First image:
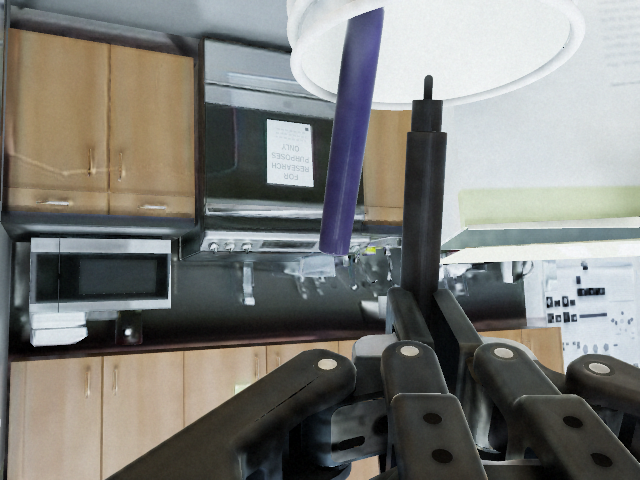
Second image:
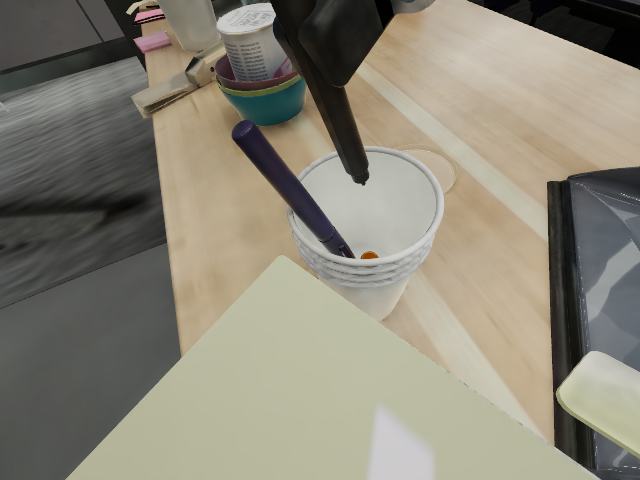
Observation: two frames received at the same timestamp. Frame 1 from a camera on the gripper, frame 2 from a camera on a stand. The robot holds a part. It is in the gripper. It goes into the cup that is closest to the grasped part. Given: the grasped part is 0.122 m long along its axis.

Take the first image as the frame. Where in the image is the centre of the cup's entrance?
(431, 63)
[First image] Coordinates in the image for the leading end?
(428, 74)
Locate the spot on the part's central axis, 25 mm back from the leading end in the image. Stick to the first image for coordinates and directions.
(424, 166)
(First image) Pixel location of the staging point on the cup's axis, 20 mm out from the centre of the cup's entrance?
(436, 132)
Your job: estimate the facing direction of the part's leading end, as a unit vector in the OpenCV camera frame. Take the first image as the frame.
[0.02, -0.99, -0.17]
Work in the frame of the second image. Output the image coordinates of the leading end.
(363, 184)
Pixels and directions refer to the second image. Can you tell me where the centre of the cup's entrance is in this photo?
(362, 196)
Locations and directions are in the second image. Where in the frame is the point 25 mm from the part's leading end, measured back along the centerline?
(351, 151)
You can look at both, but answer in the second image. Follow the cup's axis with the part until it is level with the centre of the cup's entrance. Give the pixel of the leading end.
(363, 191)
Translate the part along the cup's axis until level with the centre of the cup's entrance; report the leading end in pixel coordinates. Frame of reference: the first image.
(427, 58)
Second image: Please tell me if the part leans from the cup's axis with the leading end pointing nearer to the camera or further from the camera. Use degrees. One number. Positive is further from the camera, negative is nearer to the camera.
10
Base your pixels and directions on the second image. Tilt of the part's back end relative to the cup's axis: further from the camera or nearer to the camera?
nearer
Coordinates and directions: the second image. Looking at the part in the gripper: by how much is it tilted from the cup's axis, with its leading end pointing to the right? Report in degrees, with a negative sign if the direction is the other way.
12
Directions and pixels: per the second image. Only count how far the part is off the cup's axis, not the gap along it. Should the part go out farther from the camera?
No
